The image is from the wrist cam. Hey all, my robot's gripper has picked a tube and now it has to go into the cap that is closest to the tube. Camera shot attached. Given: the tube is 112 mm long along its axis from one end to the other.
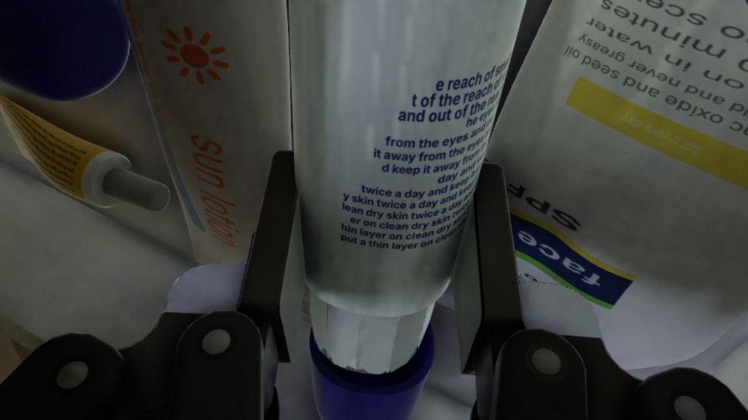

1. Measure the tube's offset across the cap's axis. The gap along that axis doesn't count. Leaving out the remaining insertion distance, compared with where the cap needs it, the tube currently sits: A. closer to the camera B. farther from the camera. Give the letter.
A
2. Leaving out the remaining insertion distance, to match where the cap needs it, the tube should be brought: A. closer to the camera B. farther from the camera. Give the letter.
B
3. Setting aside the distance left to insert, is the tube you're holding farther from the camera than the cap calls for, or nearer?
Nearer
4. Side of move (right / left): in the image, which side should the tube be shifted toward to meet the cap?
Right
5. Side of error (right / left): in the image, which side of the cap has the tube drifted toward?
Left
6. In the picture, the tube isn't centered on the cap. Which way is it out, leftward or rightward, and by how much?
Leftward, 1.6 mm
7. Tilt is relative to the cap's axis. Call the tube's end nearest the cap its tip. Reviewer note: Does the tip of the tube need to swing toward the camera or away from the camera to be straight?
The tip needs to swing 6° toward the camera.
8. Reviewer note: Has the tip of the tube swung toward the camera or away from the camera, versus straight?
The tip has swung 6° away from the camera.
